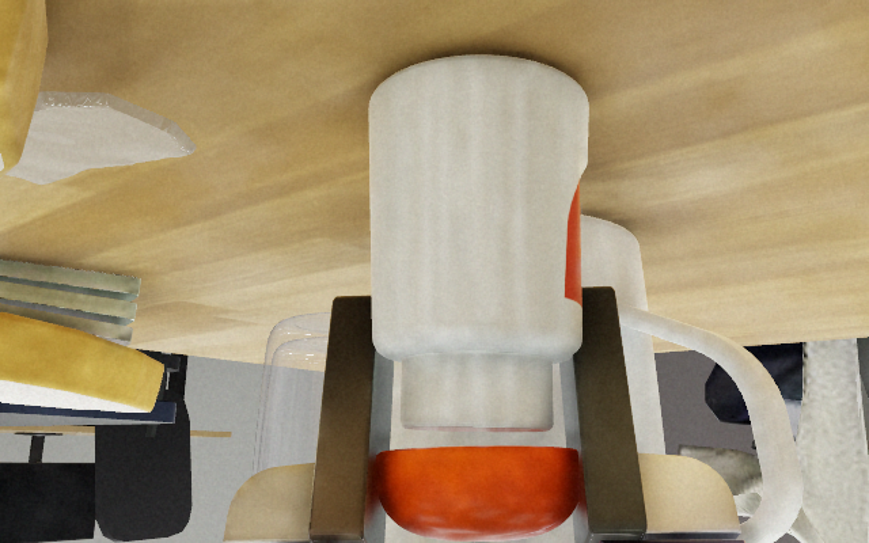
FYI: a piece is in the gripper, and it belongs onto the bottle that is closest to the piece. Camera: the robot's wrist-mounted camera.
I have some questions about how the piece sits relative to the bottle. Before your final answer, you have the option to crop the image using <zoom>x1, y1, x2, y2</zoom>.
<zoom>290, 213, 620, 543</zoom>
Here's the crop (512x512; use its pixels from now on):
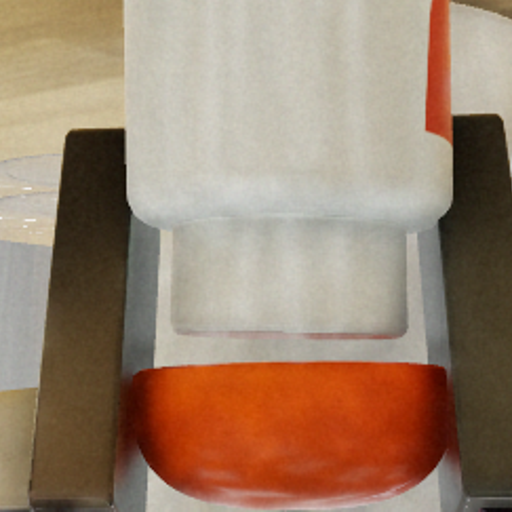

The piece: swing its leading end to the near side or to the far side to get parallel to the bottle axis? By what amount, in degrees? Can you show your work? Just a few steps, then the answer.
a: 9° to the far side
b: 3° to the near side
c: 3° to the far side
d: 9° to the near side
If it were straight, the piece would be seen about 90° from end-on
It's seen about 87° from end-on
Its rear end leans 90 - 87 = 3° to the near side, so its leading end points to the far side
Answer: b

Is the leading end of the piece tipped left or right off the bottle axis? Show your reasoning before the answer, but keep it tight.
Leading end at (290, 371)
10 mm back along its center line: (293, 483)
If it were straight, that would be at (290, 483)
The difference has a component of 3.3 px right
At about 10.95 px/mm, that's 3.3 / 10.95 = 0.3 mm
Its rear end leans asin(0.3 / 10) = 2° that way, so its leading end points left
Answer: Left
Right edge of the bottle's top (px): (409, 338)
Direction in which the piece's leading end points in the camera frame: [-0.01, -0.96, 0.29]
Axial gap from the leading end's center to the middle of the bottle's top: 3.1 mm
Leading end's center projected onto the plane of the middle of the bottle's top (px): (290, 337)
